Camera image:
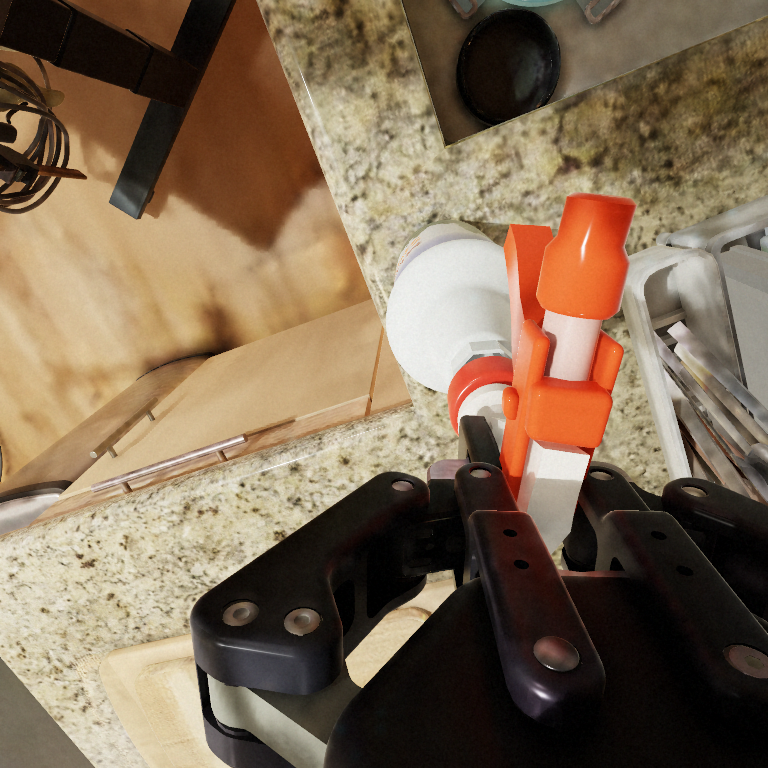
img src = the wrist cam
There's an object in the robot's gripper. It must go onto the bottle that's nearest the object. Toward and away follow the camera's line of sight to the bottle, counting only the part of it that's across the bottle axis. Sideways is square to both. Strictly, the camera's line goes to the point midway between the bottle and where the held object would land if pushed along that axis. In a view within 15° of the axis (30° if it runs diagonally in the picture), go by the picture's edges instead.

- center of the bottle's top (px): (487, 381)
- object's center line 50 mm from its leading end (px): (513, 470)
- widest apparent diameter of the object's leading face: 88 px
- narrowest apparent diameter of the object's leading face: 77 px
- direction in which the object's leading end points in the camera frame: [0.05, -0.41, 0.91]
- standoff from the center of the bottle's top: 3.8 mm
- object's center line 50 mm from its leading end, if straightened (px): (515, 464)
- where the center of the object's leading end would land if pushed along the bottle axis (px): (489, 392)

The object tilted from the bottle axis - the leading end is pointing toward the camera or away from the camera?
toward

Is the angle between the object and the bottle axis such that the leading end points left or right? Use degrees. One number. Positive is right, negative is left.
1

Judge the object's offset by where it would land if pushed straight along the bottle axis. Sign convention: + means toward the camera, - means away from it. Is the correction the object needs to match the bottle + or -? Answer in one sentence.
The correction is +.

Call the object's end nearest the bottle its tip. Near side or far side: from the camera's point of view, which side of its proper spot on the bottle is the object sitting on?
Far side
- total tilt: 2 degrees
